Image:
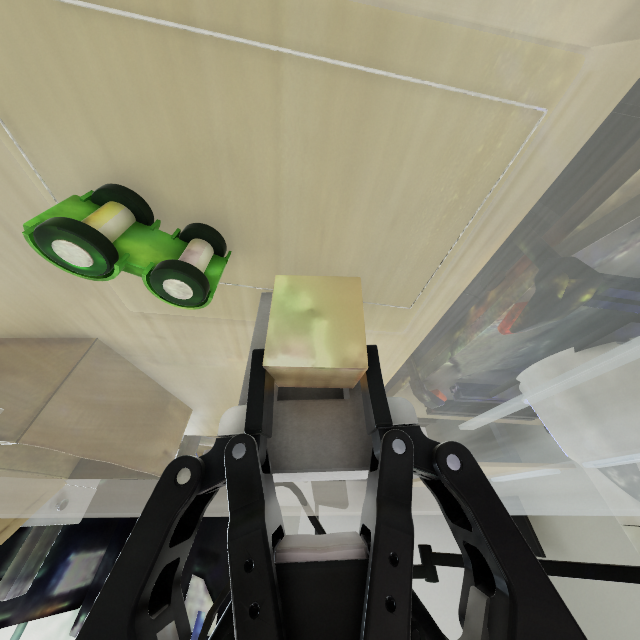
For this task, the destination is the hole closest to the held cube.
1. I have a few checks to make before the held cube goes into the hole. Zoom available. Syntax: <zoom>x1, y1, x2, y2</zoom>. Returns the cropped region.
<zoom>190, 240, 410, 460</zoom>
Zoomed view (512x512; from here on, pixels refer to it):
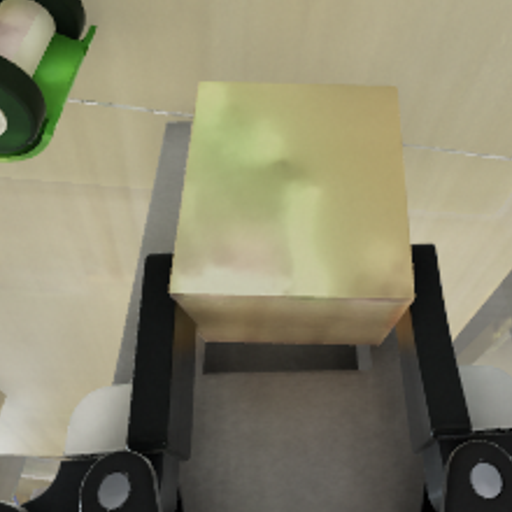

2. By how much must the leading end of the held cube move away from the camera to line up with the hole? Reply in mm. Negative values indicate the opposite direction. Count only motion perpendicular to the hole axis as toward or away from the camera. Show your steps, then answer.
Leading end at x=294, y=253, hole at x=278, y=282
Gap along the axis ≈ 6.0 mm
Pushed straight in, it lands at x=294, y=264
Its miss has a component of 17.9 px further from the camera
Scale that way ≈ 2.92 px/mm
Offset = 17.9 / 2.92 = 6.1 mm
=> -6.1

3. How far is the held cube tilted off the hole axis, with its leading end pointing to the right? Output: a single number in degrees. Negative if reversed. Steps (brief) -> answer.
Leading end at x=294, y=253
30 mm back along its center line: x=295, y=209
If it were straight, that would be at x=294, y=186
The difference has a component of 0.6 px to the left
At about 4.08 px/mm, that's 0.6 / 4.08 = 0.1 mm
Its tail end leans asin(0.1 / 30) = 0° that way
=> 0

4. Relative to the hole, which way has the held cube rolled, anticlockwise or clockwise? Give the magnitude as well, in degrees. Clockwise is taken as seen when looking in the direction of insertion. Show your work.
Across its leading end, its midline runs from x=213, y=251 to x=376, y=255
Matched to the hole, that would run from x=213, y=255 to x=376, y=251
So it's rolled about 3° clockwise
=> clockwise, 3 degrees

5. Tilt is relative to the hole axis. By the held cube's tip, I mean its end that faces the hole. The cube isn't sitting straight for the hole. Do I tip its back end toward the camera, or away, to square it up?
Away

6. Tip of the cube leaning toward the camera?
No
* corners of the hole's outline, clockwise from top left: x=203, y=212, x=353, y=210, x=372, y=369, x=184, y=374
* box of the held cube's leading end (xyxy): [203, 174, 380, 345]
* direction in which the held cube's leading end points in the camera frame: [-0.01, 0.46, 0.89]
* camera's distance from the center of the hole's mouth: 15.6 cm
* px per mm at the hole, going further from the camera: 3.0
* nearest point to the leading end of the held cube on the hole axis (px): x=278, y=271
